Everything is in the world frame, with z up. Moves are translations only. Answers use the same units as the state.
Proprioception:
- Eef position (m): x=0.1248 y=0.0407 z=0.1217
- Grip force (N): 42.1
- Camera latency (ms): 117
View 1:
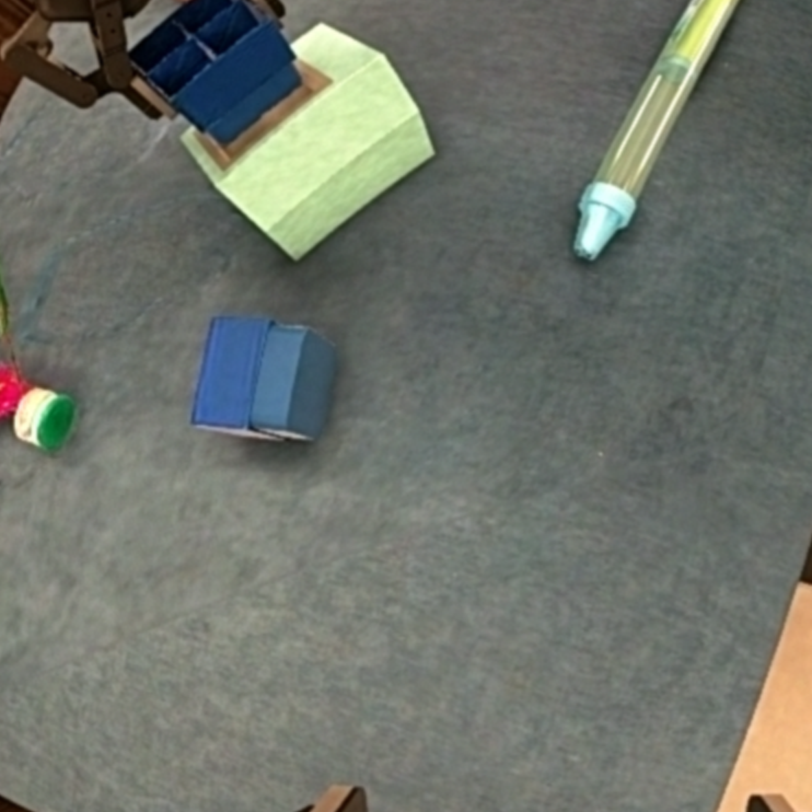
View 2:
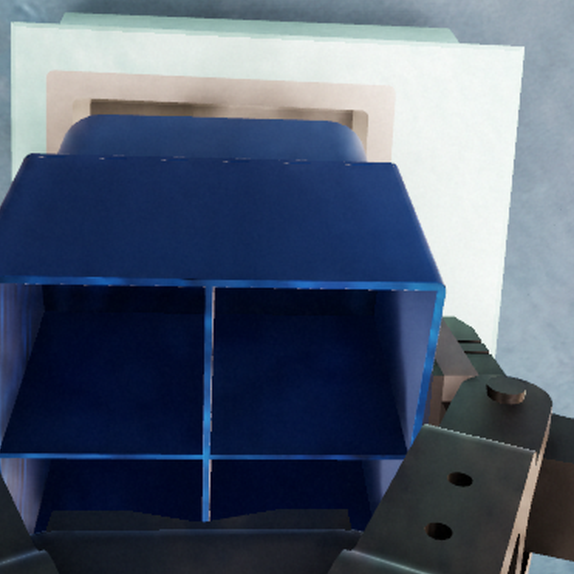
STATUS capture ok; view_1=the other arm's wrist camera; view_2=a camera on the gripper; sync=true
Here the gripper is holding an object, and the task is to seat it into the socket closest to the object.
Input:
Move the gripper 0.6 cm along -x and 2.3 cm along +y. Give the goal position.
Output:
x=0.1188 y=0.0637 z=0.1217
